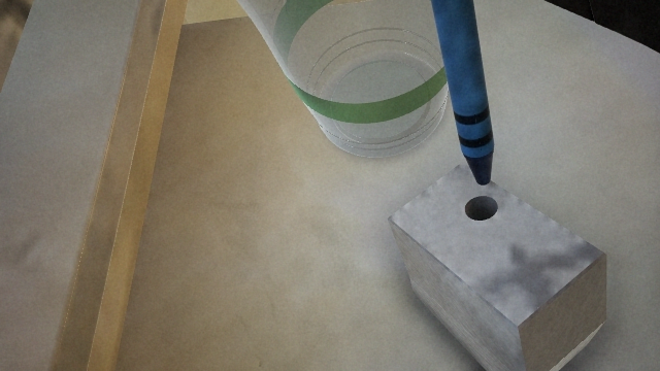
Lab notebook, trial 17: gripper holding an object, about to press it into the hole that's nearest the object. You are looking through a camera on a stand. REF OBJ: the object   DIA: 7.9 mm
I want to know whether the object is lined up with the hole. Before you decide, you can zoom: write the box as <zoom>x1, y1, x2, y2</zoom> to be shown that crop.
<zoom>340, 50, 560, 270</zoom>
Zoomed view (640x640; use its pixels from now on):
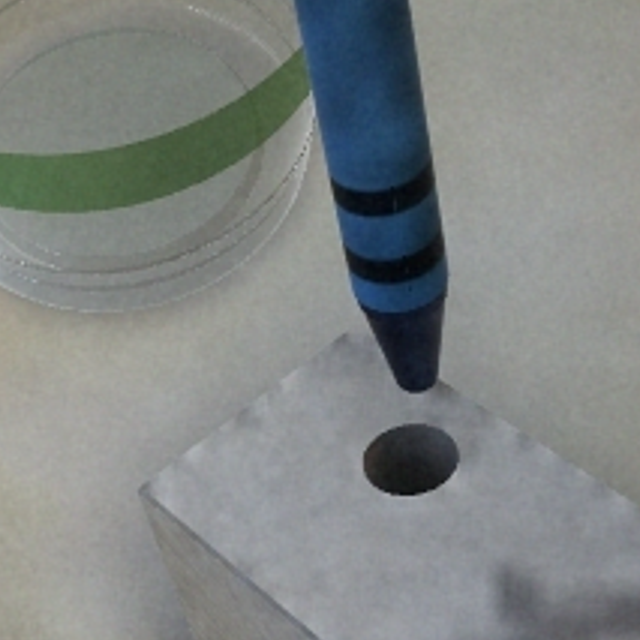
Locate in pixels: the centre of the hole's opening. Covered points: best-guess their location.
(410, 459)
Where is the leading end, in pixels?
(417, 381)
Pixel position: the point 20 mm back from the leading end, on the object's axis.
(387, 210)
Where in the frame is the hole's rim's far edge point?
(403, 425)
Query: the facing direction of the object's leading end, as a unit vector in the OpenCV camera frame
[0.30, 0.67, 0.68]
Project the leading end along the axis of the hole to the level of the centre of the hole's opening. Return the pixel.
(435, 467)
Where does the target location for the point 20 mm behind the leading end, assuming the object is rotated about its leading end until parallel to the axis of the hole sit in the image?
(383, 209)
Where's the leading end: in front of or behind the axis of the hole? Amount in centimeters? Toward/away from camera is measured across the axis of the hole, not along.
0.16 cm in front
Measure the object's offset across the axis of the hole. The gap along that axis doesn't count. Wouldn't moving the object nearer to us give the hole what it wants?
No
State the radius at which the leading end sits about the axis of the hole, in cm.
0.26
